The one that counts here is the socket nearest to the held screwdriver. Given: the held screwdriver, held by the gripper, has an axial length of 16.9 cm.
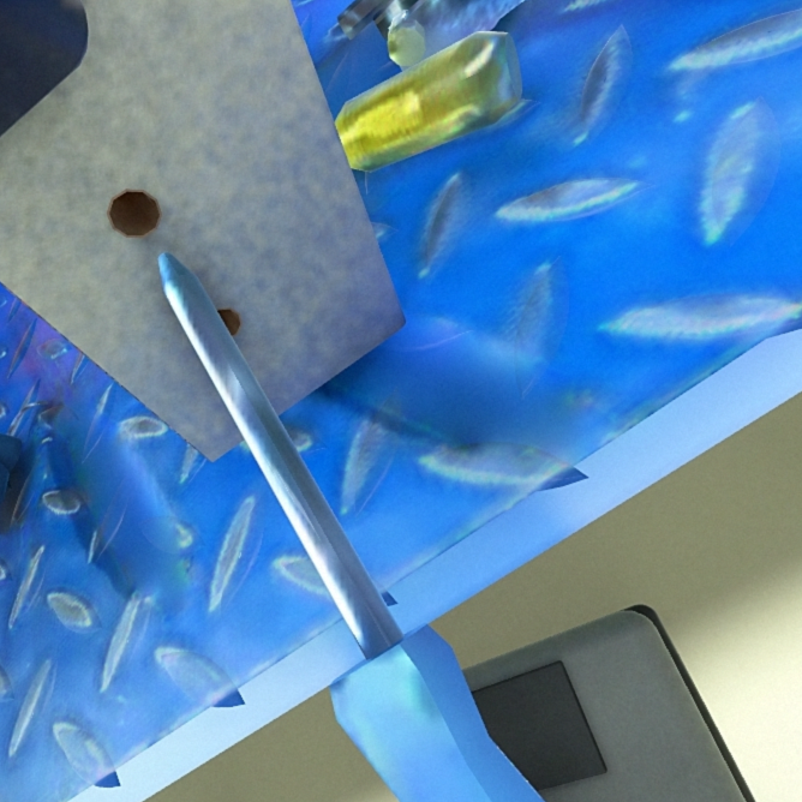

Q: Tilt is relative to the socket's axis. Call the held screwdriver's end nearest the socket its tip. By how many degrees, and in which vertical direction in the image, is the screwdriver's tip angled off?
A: 22° up
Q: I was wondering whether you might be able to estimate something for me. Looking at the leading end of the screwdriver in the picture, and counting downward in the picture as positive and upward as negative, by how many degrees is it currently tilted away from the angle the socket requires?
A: -22°
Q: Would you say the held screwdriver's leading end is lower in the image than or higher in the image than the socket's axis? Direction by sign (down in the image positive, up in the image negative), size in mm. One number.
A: 7.0
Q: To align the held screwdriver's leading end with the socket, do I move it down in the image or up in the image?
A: up
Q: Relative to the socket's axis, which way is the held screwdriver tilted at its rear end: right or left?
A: right
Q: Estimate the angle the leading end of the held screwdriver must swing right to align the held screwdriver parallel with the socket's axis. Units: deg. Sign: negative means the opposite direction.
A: 2
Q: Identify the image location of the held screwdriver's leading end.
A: [164, 257]
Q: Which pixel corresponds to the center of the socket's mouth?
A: [135, 214]
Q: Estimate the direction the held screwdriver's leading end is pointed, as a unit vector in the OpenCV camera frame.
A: [-0.52, -0.82, 0.22]
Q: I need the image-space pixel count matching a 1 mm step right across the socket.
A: 6.8
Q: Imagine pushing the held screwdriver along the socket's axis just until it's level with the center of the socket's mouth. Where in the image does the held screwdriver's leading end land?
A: [162, 254]
